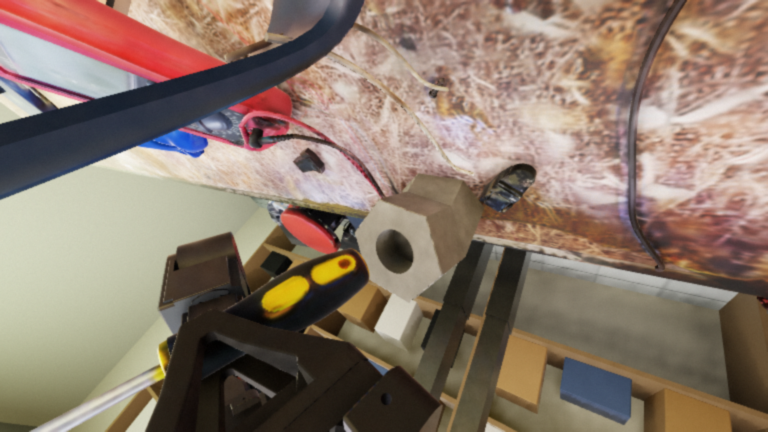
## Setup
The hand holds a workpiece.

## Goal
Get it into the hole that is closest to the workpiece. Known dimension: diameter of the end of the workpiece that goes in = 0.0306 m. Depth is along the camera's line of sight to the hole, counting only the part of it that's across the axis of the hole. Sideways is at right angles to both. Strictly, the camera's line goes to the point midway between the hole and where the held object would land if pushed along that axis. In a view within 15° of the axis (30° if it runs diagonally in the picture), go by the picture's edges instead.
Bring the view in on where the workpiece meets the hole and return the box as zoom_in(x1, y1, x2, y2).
zoom_in(210, 152, 490, 432)
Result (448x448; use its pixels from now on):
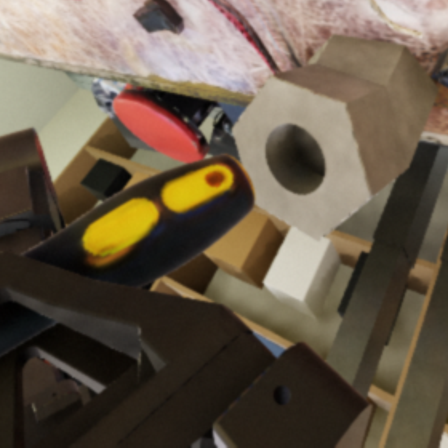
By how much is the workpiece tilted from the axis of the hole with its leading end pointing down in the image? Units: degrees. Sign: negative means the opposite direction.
-1
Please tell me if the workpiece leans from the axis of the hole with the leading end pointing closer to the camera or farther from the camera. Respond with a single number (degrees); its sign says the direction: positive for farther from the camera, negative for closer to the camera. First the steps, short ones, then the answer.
If it were straight, the workpiece would be seen about 49° from end-on
It's seen about 65° from end-on
Its tail end leans 65 - 49 = 16° farther from the camera, so its leading end points closer to the camera
=> -16
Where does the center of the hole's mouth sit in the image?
[293, 159]
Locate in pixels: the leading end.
[242, 179]
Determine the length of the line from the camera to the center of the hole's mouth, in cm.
20.3 cm
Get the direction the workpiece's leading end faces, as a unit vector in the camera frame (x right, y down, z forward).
[0.77, -0.34, 0.54]
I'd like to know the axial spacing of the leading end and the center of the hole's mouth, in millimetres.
35.0
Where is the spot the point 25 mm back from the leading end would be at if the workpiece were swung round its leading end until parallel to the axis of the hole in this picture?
[192, 205]
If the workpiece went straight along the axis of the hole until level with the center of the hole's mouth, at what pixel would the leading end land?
[295, 152]
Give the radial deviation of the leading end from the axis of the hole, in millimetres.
3.6
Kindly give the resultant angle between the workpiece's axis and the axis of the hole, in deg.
17
